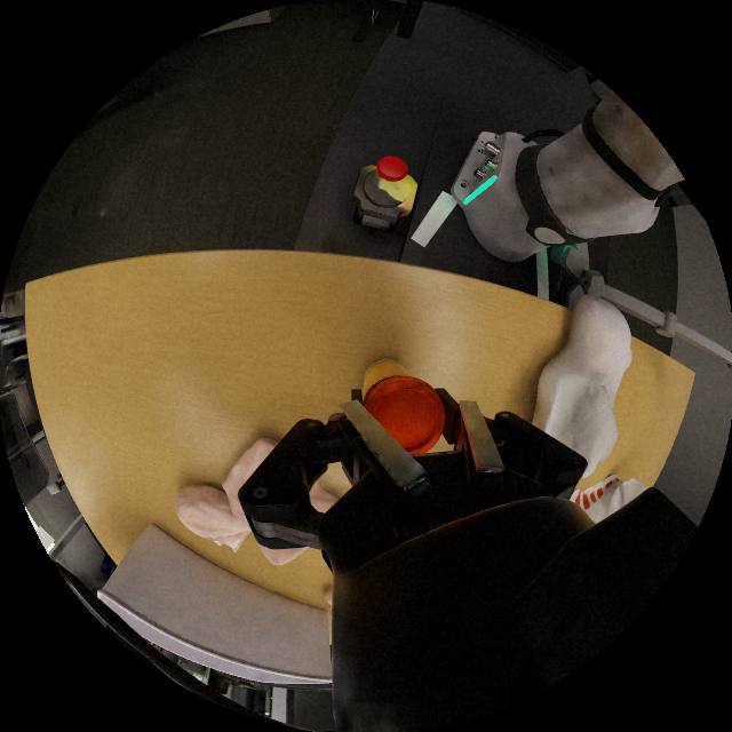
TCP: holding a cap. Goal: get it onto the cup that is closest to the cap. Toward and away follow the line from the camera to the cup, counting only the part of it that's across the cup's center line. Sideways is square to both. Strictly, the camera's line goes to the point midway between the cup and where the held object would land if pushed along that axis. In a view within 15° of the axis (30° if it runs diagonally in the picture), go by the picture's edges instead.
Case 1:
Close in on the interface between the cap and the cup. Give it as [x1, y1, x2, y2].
[340, 350, 470, 480]
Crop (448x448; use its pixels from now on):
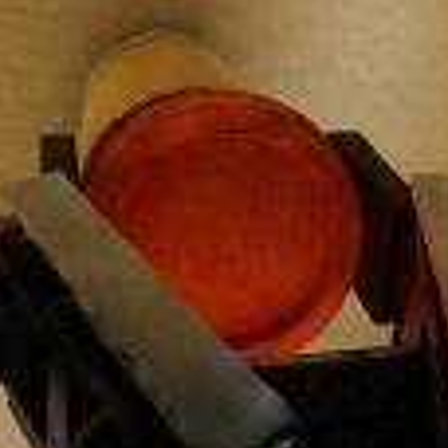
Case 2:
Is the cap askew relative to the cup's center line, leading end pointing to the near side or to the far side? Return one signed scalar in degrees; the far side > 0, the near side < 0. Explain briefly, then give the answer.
If it were straight, the cap would be seen about 30° from end-on
It's seen about 21° from end-on
Its rear end leans 30 - 21 = 9° to the near side, so its leading end points to the far side
Answer: 9
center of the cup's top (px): (195, 193)
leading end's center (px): (217, 233)
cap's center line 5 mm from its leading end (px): (224, 241)
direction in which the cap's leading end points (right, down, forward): [-0.09, -0.08, 0.99]
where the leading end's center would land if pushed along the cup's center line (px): (195, 192)
